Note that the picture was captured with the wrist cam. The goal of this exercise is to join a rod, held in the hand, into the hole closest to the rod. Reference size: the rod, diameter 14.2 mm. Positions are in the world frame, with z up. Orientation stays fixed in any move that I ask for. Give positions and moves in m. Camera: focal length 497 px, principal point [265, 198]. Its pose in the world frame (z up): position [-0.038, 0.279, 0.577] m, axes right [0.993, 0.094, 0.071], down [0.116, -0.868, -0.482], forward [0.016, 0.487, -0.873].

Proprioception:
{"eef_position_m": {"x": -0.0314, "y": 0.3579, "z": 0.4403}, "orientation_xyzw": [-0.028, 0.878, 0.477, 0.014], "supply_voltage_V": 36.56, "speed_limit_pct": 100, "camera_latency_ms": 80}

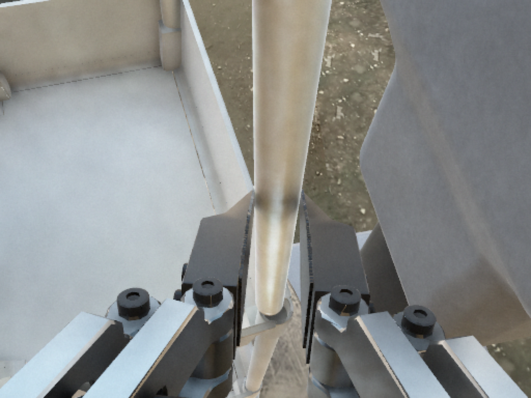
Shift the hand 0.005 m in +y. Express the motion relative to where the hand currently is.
{"x": 0.0000, "y": 0.0050, "z": 0.0000}
